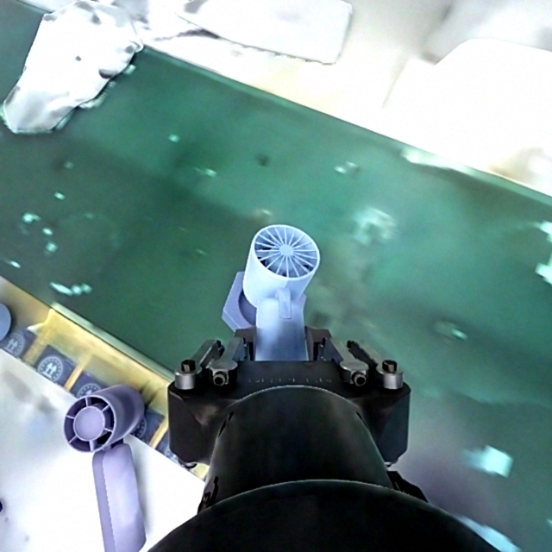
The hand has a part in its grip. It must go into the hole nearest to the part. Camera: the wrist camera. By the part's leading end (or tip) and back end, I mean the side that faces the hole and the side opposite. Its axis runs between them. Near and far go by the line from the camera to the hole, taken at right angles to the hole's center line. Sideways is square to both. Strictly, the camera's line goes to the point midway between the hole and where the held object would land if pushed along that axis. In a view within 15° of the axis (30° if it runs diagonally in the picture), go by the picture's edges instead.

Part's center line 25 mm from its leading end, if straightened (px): (276, 276)
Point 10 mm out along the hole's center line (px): (268, 298)
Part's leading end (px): (271, 288)
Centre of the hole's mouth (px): (266, 302)
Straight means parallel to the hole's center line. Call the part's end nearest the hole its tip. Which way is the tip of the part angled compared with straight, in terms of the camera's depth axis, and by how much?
Toward the camera, 8.1°
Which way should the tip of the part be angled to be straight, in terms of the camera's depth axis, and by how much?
Away from the camera, 8.1°
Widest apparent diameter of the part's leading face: 57 px
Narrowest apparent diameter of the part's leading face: 47 px
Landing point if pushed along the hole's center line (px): (265, 301)
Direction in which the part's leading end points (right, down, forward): [-0.23, 0.56, 0.80]
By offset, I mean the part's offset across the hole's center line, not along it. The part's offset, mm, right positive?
-2.1 mm
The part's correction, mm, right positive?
2.1 mm
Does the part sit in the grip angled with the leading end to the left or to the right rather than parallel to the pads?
Left
